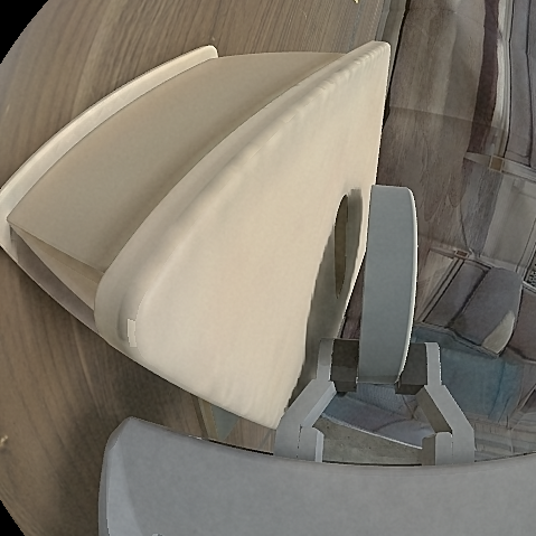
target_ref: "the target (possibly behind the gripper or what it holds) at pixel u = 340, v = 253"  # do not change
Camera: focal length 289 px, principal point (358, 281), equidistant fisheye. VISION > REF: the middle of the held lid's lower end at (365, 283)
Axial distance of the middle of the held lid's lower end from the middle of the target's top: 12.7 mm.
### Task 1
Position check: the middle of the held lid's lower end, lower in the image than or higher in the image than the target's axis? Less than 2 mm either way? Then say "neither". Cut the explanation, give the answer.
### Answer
Lower

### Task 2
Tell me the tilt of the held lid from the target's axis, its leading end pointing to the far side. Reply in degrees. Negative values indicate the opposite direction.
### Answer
-4

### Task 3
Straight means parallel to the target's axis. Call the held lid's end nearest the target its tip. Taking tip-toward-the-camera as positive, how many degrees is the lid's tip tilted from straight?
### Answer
4 degrees

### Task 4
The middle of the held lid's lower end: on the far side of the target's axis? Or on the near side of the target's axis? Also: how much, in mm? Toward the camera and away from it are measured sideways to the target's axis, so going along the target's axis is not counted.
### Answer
Unclear from this view: probably between 2 mm to the far side and 13 mm to the far side. I'd look again from closer, or from another side.

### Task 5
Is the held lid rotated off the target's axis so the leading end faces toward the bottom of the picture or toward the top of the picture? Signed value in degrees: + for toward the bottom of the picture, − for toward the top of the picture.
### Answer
10
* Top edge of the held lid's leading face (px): (371, 188)
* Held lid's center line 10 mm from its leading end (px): (387, 285)
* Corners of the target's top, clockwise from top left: (392, 41), (368, 243), (303, 439), (116, 346)
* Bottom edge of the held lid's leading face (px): (358, 375)
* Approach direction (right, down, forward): [-0.96, -0.24, 0.10]
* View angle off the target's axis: 80 degrees
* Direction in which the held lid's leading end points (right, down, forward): [-1.00, -0.07, 0.04]
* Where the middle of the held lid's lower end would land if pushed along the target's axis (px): (338, 276)
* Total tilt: 11 degrees
